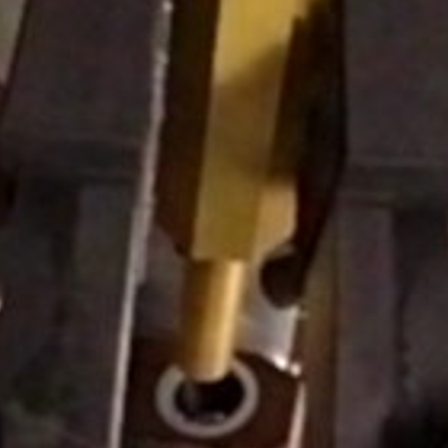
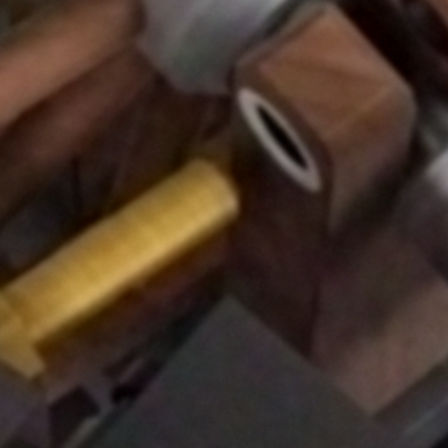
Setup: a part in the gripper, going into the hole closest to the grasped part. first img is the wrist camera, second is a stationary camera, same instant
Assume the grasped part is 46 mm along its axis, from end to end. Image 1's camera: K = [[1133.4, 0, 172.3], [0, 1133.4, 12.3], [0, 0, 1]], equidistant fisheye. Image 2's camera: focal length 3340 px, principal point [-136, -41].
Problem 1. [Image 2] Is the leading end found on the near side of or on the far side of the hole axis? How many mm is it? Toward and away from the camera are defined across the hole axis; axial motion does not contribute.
0 mm

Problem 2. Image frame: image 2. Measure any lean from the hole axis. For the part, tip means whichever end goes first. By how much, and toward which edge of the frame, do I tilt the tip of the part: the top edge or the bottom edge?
3° toward the top edge

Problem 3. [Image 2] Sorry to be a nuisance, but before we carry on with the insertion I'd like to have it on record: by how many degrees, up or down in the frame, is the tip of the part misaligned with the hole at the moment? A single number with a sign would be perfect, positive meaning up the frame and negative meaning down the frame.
-3°

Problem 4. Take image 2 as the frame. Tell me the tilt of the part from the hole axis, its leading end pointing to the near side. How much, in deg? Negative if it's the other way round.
-9
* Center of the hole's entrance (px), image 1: [207, 394]
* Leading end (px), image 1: [201, 362]
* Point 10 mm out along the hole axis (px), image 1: [196, 329]
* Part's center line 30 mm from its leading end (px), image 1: [237, 111]
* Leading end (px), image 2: [225, 182]
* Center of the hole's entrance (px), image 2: [280, 139]
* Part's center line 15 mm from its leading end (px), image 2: [60, 293]
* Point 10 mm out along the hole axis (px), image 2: [172, 222]
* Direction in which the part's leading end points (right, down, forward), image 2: [0.81, -0.51, 0.30]
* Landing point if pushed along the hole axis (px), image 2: [280, 139]
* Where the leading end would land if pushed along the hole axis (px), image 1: [206, 394]
